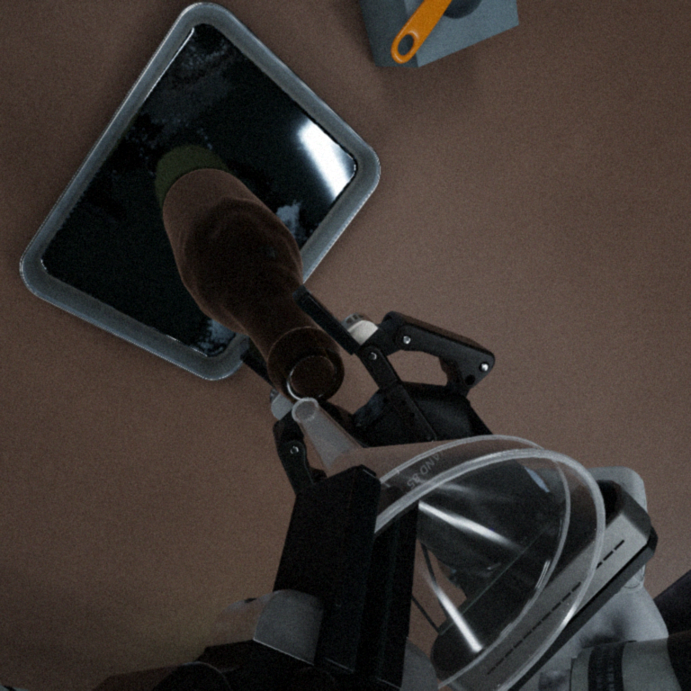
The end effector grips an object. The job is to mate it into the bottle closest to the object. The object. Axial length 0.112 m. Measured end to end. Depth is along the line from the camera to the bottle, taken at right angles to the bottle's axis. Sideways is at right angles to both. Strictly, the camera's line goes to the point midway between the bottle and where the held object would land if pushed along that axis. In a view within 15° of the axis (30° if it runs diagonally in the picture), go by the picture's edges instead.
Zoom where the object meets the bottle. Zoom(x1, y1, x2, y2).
zoom(240, 300, 410, 470)
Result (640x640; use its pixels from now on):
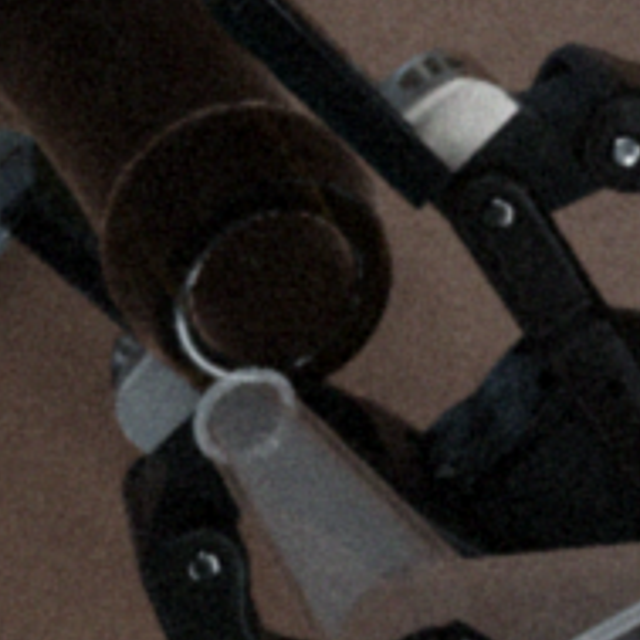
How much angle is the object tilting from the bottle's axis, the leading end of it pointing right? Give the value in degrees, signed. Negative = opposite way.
-5
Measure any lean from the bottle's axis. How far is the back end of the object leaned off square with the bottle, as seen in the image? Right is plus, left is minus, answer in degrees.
5°
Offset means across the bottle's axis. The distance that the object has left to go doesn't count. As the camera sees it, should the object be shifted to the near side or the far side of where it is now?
the near side
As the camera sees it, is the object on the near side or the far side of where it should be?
the far side
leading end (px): [242, 413]
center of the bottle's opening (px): [277, 294]
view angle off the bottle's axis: 35°
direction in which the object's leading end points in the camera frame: [-0.43, -0.38, 0.82]
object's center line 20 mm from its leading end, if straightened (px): [298, 515]
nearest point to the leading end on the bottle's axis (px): [287, 310]
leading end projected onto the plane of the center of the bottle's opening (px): [233, 396]
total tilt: 5°
